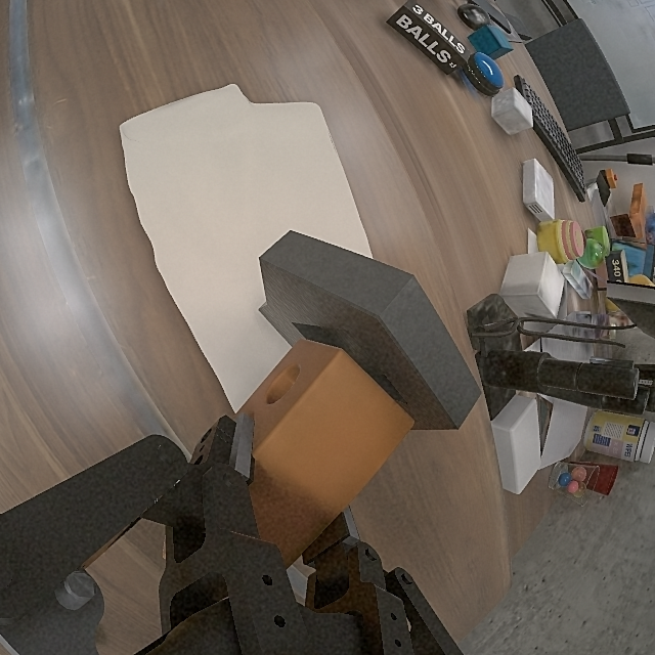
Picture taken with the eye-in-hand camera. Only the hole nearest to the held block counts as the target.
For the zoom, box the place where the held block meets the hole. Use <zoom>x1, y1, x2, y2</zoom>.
<zoom>150, 190, 500, 540</zoom>
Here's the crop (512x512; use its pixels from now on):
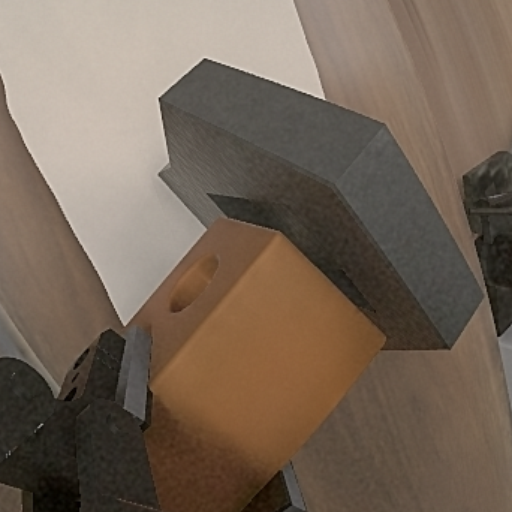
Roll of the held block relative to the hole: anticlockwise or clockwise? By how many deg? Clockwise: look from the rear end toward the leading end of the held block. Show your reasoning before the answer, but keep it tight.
Across its leading end, its midline runs from [244, 220] to [340, 313]
Matched to the hole, that would run from [247, 221] to [335, 311]
So it's rolled about 7° anticlockwise
Answer: 7° anticlockwise
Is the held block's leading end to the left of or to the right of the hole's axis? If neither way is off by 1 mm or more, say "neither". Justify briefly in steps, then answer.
Leading end at [295, 270], hole at [283, 248]
Gap along the axis ≈ 5.6 mm
Pushed straight in, it lands at [307, 255]
Its miss has a component of 22.8 px to the right
Scale that way ≈ 3.37 px/mm
Offset = 22.8 / 3.37 = 6.8 mm
Answer: right
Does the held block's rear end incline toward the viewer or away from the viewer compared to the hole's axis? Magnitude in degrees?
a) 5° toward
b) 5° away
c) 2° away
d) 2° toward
b
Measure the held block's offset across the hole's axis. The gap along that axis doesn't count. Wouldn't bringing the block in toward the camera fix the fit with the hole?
No
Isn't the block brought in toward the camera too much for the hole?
Yes
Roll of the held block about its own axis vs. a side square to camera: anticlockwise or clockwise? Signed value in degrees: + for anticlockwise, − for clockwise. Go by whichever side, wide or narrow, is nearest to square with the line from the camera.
-25
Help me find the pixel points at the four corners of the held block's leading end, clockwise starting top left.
[219, 214], [281, 229], [390, 338], [303, 294]
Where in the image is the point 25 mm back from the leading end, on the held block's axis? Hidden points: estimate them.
[236, 337]
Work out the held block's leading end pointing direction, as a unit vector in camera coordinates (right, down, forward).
[0.65, -0.73, 0.20]
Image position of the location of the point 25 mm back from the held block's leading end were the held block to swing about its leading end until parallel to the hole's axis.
[236, 337]
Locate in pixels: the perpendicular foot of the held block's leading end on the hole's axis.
[272, 261]
